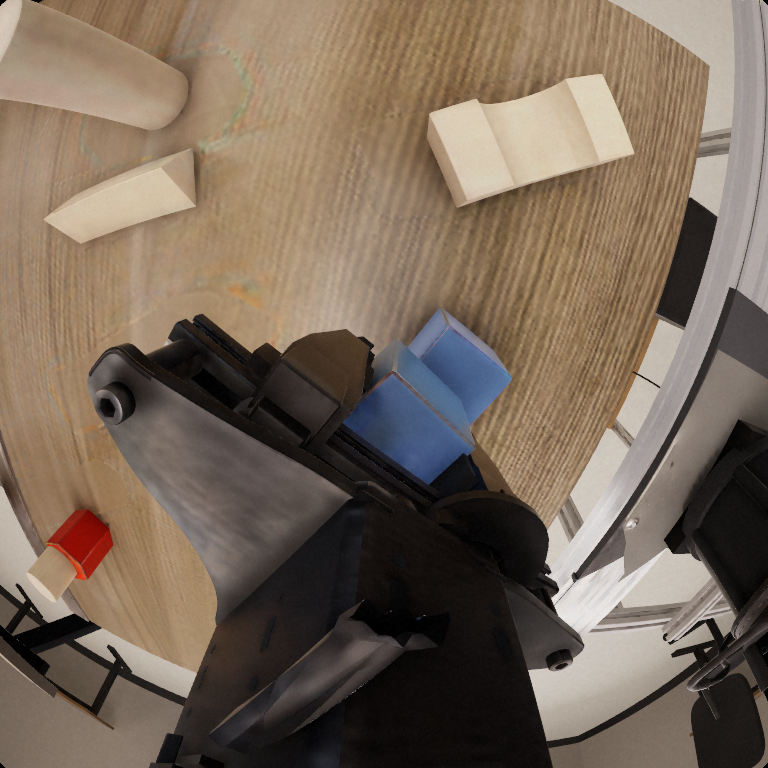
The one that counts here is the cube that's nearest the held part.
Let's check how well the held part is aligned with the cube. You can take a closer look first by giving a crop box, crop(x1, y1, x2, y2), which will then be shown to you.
crop(220, 180, 560, 520)
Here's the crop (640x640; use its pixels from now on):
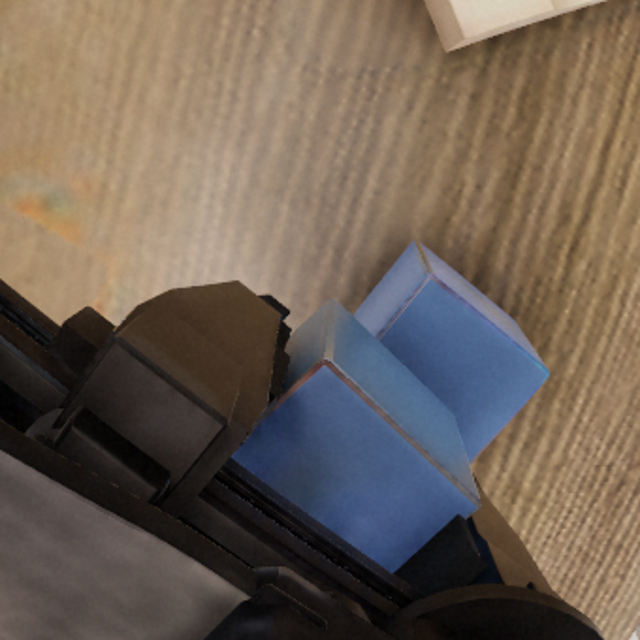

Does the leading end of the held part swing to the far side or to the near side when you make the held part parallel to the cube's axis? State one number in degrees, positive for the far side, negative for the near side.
-2

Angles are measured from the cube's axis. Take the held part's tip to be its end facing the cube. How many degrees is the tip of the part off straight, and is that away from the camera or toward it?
2°, away from the camera

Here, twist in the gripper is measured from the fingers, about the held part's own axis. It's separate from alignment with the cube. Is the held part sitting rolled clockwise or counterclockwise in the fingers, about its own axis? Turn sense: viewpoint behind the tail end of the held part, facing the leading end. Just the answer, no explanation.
Clockwise

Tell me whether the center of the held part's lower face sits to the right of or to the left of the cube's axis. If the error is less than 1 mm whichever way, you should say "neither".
Left

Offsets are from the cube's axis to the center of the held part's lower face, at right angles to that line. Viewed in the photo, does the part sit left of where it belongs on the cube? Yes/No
Yes

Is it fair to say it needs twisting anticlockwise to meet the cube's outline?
Yes

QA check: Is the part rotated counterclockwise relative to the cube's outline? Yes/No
No
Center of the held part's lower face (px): (331, 414)
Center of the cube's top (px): (438, 391)
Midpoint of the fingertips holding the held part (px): (323, 433)
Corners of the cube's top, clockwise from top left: (429, 270), (557, 375), (443, 495), (316, 407)
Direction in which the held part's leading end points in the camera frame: [0.06, -0.36, 0.93]
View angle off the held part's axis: 24 deg
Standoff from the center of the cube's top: 5 mm
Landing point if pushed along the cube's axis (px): (332, 401)
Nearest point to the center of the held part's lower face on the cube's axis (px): (441, 403)
